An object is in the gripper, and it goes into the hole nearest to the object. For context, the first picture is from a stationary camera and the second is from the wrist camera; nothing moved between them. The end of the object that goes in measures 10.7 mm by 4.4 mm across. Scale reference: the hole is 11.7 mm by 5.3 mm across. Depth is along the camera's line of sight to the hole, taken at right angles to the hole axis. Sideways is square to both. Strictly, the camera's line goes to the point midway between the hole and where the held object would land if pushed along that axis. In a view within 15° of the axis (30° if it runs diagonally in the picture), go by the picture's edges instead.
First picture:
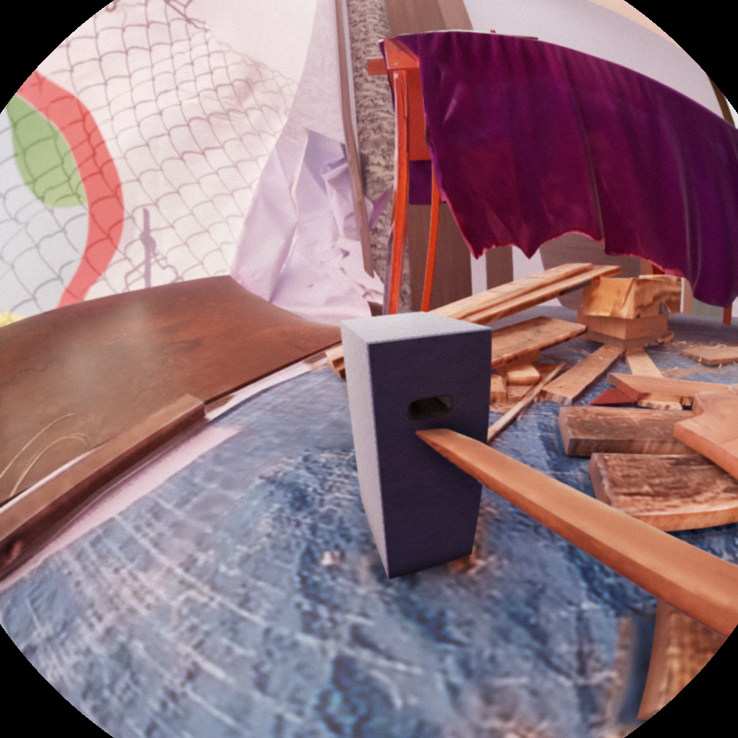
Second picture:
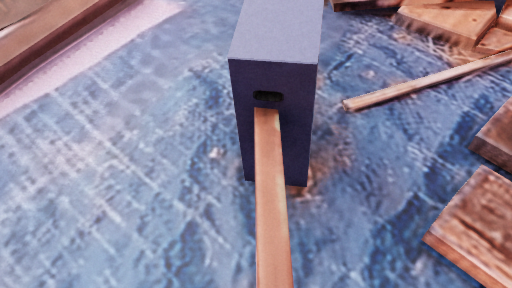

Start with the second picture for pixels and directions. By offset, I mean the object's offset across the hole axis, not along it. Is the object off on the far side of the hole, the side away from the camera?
Yes
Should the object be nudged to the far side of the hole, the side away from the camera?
No
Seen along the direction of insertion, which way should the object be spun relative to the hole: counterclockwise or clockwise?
It should be spun counterclockwise.
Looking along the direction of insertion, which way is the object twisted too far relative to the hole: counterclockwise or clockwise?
clockwise
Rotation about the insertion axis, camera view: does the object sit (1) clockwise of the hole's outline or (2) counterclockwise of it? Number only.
1
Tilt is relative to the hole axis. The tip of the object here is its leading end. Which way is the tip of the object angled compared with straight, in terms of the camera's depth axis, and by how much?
Away from the camera, 5°
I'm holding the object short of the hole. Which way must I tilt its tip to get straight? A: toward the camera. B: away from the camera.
A
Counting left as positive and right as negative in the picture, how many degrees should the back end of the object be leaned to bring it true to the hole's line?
9°
